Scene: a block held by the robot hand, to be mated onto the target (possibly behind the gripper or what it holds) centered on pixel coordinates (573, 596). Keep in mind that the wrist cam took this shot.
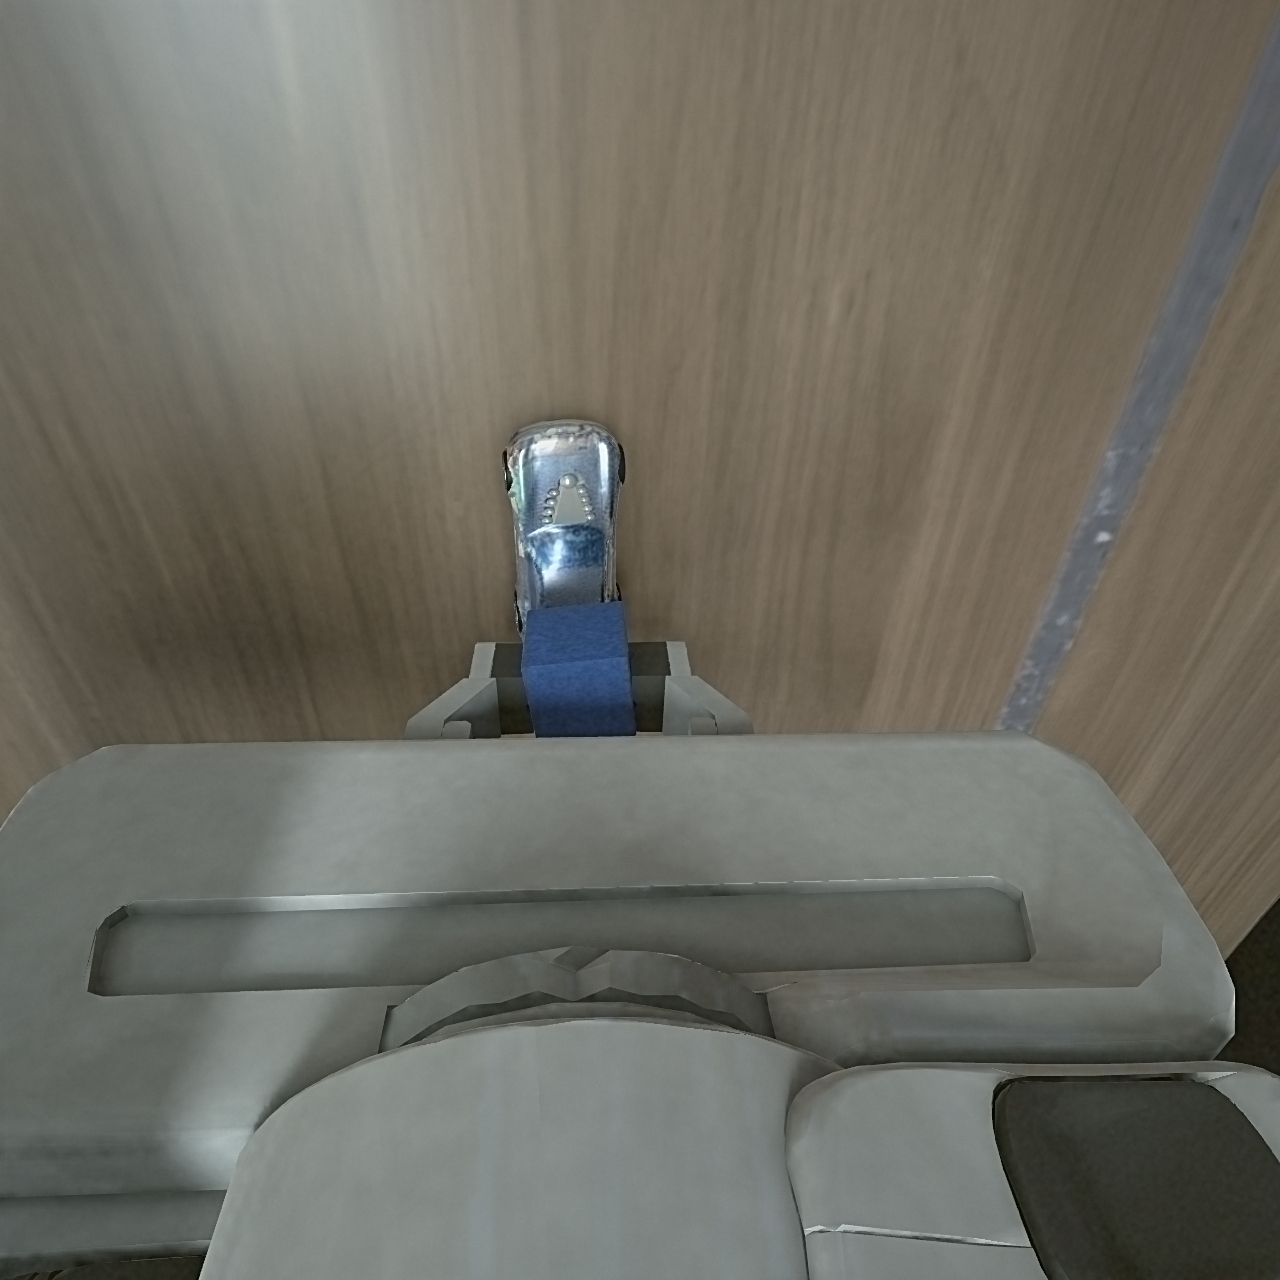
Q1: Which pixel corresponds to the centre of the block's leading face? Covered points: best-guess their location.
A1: [581, 643]

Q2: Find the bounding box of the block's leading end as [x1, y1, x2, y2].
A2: [526, 599, 631, 684]

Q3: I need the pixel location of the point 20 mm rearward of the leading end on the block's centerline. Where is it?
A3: [580, 691]

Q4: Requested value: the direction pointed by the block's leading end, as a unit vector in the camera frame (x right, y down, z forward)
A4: [-0.06, -0.58, 0.81]

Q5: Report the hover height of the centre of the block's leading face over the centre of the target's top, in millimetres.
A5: 25.9 mm

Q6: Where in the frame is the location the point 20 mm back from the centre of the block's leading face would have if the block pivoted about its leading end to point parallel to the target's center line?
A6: [594, 691]

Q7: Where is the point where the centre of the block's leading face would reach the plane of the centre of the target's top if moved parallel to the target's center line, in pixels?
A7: [566, 590]

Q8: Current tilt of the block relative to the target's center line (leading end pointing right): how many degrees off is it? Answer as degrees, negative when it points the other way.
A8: 9

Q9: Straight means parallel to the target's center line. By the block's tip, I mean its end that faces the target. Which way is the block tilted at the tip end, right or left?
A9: Right

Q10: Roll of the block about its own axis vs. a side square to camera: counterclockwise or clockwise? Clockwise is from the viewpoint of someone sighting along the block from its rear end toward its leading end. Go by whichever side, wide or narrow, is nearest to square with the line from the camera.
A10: Counterclockwise

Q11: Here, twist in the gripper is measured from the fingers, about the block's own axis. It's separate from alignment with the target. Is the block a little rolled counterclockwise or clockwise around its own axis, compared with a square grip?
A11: Counterclockwise

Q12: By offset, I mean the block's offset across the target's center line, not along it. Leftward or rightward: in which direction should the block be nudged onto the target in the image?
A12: Rightward

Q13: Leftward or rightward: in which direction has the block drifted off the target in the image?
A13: Leftward

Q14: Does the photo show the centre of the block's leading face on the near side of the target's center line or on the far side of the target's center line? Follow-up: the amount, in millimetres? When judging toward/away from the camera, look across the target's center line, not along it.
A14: Near side, 2.4 mm

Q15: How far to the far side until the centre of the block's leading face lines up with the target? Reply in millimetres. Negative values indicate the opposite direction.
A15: 2.4

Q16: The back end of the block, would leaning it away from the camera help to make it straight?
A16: Yes

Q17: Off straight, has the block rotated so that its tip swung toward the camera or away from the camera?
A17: Away from the camera
